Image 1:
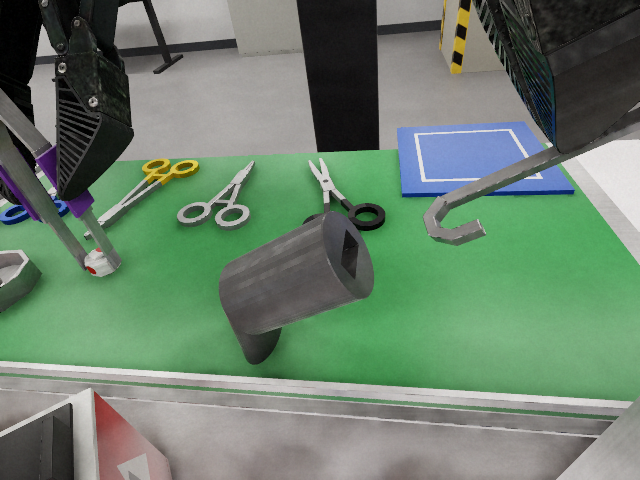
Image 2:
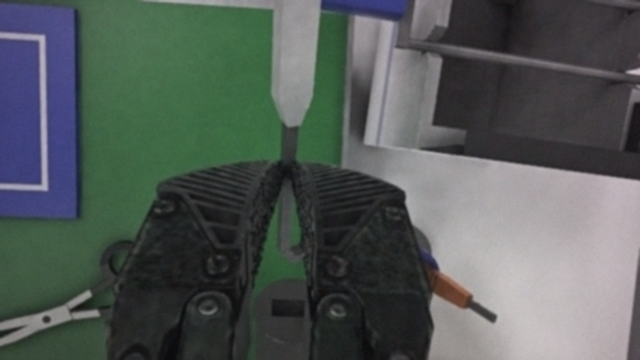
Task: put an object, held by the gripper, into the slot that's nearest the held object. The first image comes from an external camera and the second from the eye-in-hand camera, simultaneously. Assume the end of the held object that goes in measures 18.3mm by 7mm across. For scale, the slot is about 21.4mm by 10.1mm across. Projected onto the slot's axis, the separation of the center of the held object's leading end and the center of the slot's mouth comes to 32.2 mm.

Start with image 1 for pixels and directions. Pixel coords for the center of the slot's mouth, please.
(350, 253)
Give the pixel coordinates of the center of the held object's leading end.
(428, 228)
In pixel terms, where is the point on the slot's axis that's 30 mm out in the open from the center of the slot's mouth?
(418, 224)
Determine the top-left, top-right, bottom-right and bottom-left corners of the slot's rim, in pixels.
(345, 228), (358, 244), (355, 280), (340, 264)
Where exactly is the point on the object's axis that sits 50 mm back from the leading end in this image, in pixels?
(583, 165)
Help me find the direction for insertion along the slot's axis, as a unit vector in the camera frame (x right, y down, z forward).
[-0.79, 0.37, 0.48]
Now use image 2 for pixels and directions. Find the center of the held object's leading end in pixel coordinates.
(296, 256)
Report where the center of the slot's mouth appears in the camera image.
(292, 308)
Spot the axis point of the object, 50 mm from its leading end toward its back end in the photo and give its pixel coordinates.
(304, 164)
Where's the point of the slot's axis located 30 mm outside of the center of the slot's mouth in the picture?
(296, 265)
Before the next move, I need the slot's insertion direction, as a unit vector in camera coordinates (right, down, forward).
[-0.10, 0.80, 0.59]
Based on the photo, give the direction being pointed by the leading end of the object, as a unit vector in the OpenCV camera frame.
[-0.09, 0.80, 0.59]
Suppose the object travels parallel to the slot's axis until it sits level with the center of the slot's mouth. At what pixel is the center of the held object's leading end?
(292, 302)
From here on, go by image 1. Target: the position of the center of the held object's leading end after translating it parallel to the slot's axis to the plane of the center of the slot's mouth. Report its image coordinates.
(355, 258)
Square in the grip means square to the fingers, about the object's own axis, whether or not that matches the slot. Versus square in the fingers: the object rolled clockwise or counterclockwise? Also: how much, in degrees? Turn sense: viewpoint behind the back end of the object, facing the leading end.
Counterclockwise, 26 degrees
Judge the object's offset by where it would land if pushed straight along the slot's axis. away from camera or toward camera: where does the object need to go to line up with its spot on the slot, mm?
toward camera, 2 mm
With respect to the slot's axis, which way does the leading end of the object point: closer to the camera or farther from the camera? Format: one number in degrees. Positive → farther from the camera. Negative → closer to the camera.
0
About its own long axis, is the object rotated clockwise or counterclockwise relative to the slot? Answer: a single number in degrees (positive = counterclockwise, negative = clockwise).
26
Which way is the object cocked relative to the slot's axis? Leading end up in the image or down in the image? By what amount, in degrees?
0 degrees
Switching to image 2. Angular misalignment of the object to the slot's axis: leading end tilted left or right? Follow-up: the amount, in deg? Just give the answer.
0 degrees
